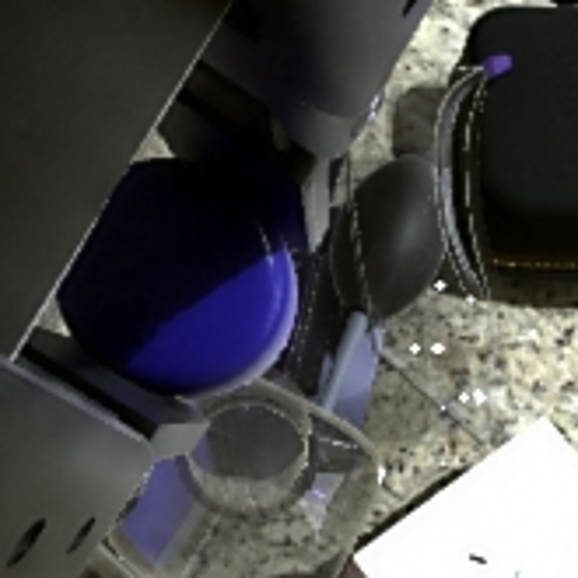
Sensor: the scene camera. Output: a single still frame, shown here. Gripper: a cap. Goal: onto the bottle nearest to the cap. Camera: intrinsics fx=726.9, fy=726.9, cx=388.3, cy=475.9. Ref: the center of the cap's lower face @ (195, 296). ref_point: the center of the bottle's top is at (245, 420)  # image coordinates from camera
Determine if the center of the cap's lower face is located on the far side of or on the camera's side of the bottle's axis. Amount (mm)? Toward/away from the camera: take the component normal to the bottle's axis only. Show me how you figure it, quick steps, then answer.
Leading end at (195, 296), bottle at (245, 420)
Gap along the axis ≈ 35.7 mm
Pushed straight on, it lands at (212, 391)
Its miss has a component of 33.0 px away from the camera
Scale that way ≈ 4.7 px/mm
Offset = 33.0 / 4.7 = 7.0 mm
So: 7.0 mm to the far side
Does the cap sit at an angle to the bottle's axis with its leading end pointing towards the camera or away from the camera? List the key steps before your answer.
Leading end at (195, 296)
20 mm back along its center line: (166, 273)
If it were straight, that would be at (180, 212)
The difference has a component of 52.1 px towards the camera
At about 6.93 px/mm, that's 52.1 / 6.93 = 7.5 mm
Its rear end leans asin(7.5 / 20) = 22° that way, so its leading end points away from the camera
So: away
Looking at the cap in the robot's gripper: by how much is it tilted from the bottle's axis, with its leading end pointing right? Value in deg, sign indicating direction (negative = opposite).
8
